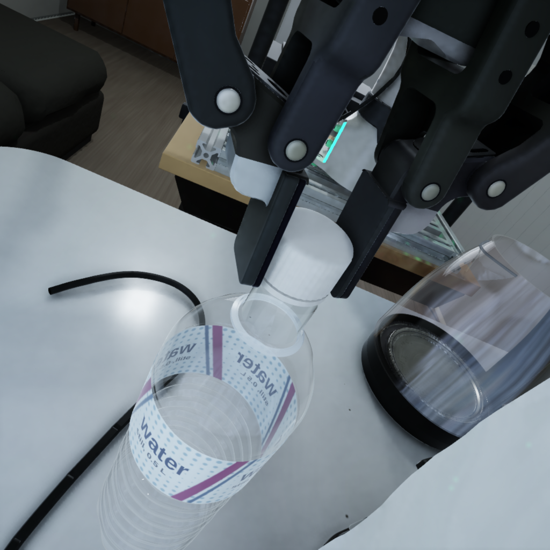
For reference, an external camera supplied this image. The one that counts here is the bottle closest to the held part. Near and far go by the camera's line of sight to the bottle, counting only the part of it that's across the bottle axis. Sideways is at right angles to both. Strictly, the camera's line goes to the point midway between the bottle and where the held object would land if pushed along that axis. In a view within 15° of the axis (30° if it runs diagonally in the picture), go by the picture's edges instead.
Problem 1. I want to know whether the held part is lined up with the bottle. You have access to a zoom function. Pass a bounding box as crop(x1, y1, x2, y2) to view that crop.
crop(200, 170, 360, 330)
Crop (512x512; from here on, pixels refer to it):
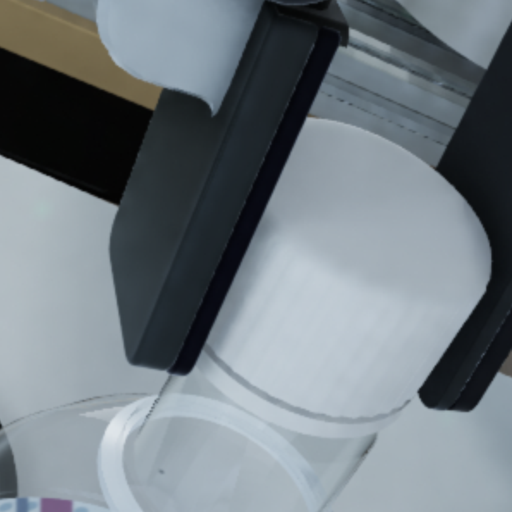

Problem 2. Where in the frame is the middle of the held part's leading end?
(293, 334)

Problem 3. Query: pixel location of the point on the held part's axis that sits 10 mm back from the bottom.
(334, 264)

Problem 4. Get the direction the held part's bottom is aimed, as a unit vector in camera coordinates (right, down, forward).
[-0.37, 0.68, 0.63]

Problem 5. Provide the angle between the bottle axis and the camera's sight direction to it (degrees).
55

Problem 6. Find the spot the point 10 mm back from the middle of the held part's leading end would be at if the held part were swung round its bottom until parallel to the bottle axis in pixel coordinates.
(338, 261)

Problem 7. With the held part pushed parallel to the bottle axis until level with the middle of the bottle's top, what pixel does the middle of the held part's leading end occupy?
(274, 365)

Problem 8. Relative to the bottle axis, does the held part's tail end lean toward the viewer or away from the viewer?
Toward

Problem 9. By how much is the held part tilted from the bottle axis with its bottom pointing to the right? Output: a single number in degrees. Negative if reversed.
1

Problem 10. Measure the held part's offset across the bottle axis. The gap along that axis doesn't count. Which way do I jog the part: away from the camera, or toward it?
toward

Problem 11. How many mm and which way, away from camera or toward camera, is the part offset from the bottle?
1 mm away from the camera.

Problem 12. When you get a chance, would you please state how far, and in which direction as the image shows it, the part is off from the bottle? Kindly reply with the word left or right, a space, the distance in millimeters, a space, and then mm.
left 2 mm

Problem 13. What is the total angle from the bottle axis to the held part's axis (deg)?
5
